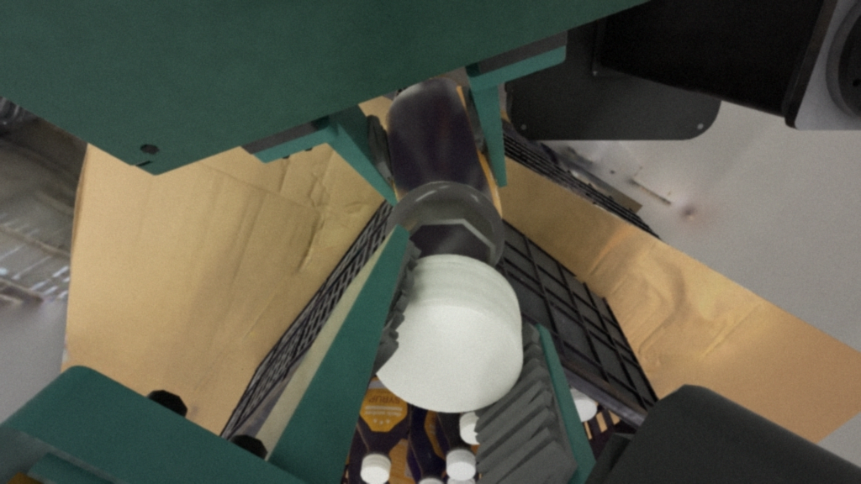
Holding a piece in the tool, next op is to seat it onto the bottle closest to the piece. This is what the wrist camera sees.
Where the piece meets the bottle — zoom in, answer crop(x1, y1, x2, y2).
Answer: crop(270, 120, 530, 380)
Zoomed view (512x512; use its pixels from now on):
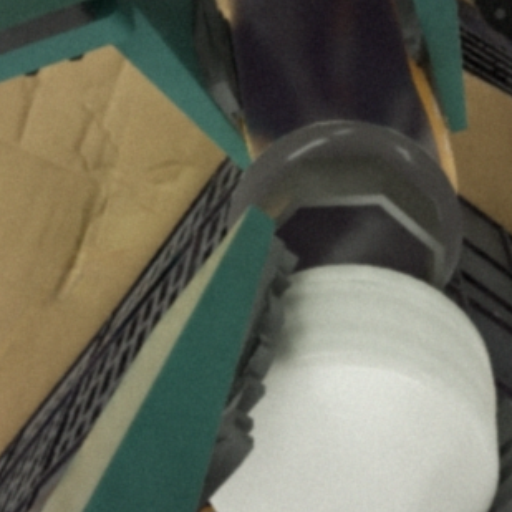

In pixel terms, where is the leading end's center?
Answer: [354, 377]

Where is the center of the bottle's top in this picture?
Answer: [344, 288]

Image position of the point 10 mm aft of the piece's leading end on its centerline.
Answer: [348, 426]

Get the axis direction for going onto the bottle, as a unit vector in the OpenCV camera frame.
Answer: [0.05, -0.44, 0.89]

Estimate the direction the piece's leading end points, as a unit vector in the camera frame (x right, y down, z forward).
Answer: [0.11, -0.49, 0.87]

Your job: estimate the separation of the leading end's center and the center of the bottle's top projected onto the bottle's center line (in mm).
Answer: 12

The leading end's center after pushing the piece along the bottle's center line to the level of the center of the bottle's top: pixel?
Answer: [355, 331]

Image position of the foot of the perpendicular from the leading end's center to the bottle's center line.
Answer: [342, 332]

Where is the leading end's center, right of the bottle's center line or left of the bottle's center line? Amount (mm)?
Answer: 2 mm right

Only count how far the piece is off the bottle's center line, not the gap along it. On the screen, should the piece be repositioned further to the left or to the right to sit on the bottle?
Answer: It should be repositioned further to the left.

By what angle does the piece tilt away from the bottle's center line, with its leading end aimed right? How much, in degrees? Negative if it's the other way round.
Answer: 4

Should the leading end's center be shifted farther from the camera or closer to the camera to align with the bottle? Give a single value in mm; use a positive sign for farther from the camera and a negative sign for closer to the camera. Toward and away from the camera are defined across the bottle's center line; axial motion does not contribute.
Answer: -7

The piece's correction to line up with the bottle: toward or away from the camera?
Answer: Toward

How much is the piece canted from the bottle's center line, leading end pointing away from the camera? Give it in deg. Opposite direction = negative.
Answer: -3

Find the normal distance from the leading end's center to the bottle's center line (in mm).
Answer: 7
